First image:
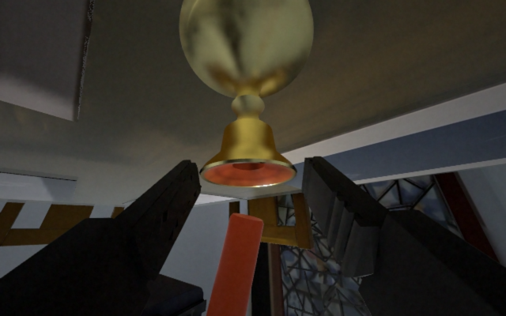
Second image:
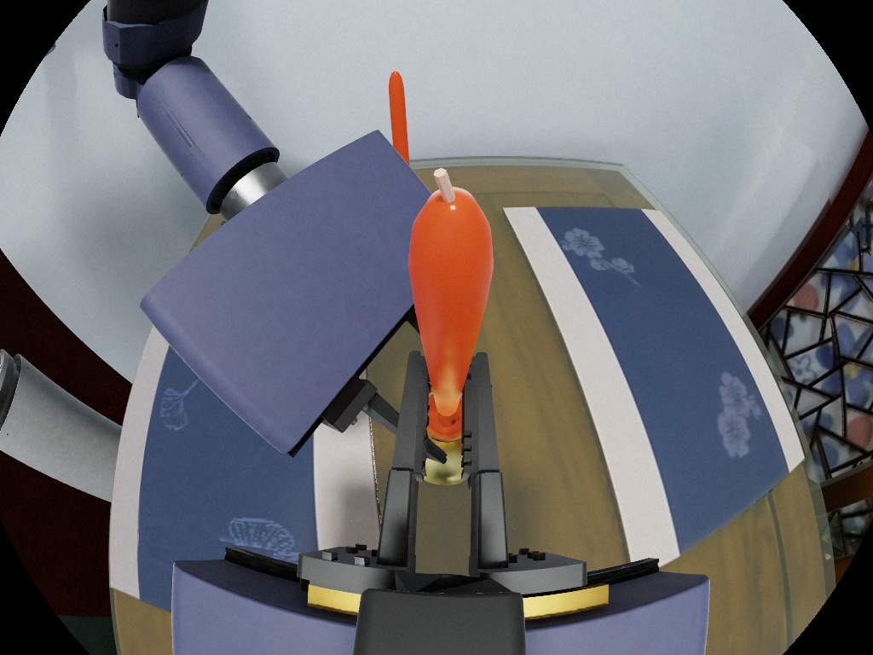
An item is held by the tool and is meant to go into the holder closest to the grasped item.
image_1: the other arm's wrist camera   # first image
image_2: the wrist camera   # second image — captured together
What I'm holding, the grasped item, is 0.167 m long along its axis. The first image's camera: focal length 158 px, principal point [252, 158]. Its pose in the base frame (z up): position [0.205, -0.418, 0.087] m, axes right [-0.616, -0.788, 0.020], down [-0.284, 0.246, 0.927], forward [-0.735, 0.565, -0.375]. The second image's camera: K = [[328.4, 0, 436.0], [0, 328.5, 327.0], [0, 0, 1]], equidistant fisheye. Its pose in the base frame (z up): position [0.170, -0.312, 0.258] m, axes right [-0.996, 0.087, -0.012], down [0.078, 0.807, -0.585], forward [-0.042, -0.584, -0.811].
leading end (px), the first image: [247, 216]
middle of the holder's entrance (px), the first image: [248, 178]
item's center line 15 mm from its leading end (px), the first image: [236, 265]
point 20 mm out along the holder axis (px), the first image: [249, 238]
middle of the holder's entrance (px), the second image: [447, 414]
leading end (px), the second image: [446, 406]
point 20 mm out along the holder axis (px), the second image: [447, 401]
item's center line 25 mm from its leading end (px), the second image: [447, 400]
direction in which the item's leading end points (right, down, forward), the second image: [0.03, 0.34, 0.94]
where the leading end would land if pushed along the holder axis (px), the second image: [446, 414]
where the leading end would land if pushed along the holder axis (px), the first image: [247, 178]

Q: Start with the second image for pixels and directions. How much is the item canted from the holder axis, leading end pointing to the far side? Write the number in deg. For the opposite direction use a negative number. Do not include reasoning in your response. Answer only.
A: 15.9

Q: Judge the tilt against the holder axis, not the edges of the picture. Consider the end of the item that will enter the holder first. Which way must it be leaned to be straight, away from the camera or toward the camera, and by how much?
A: Toward the camera, 15.9°

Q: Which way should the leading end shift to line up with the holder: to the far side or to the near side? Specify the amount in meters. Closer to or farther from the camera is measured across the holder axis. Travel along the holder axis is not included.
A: 0.000 m

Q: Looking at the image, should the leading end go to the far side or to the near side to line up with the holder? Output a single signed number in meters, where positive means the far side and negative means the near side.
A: 0.000

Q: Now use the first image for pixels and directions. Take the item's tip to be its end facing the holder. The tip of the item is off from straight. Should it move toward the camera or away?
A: away

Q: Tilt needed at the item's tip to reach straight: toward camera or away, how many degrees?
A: Away, 8.4°
